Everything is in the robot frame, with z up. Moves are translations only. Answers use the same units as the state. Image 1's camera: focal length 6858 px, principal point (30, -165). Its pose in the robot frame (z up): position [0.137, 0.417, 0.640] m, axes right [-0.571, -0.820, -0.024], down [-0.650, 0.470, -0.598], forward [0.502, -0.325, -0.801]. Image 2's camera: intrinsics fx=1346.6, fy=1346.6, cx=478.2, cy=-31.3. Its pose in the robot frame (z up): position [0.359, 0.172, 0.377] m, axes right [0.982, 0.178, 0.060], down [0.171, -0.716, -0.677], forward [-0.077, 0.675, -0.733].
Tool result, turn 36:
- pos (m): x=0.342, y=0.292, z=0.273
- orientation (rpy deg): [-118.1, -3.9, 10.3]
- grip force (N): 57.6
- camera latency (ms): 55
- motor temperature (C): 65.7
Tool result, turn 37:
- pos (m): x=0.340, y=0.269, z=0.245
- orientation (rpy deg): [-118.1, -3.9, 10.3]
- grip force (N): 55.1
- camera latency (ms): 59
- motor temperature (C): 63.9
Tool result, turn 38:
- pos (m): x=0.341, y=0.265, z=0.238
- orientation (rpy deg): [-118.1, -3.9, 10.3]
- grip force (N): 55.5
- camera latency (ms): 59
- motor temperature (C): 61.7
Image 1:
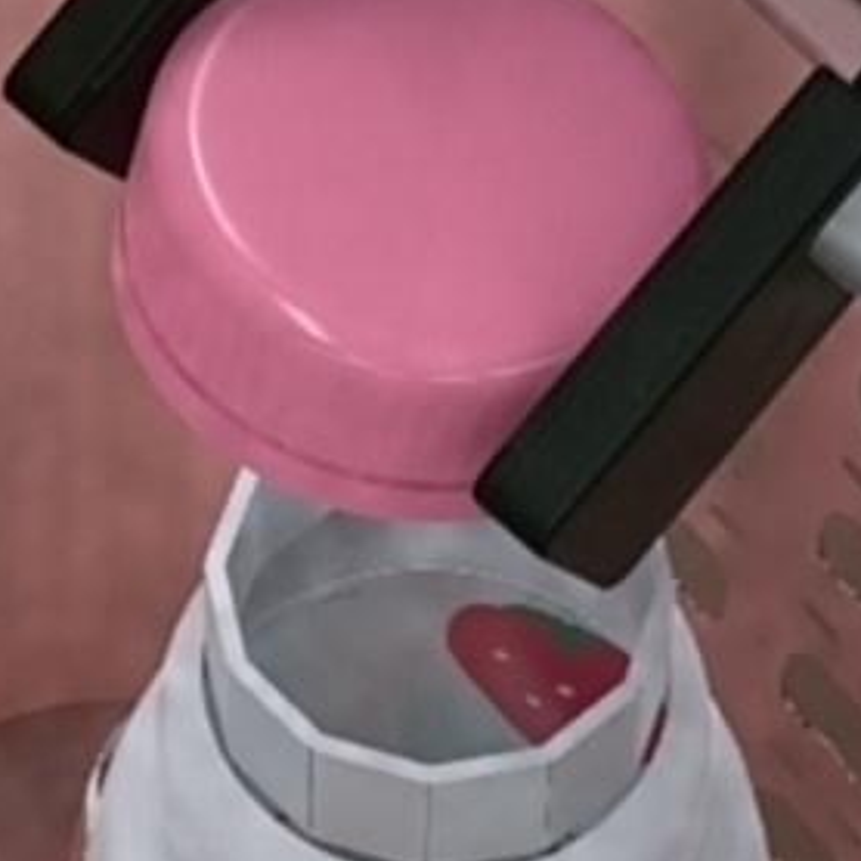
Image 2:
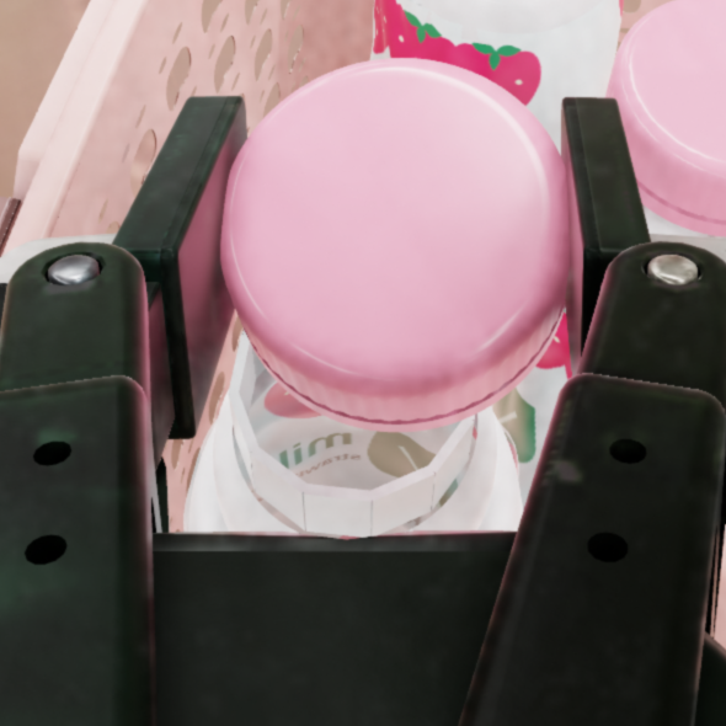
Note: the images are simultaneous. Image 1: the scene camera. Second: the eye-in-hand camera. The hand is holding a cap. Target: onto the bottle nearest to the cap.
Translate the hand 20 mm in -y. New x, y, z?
x=0.341, y=0.245, z=0.238
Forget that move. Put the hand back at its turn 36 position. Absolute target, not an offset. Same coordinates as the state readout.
x=0.342, y=0.292, z=0.273
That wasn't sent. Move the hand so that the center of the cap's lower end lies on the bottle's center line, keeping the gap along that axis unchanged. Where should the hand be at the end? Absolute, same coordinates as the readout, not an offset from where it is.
x=0.335, y=0.265, z=0.238
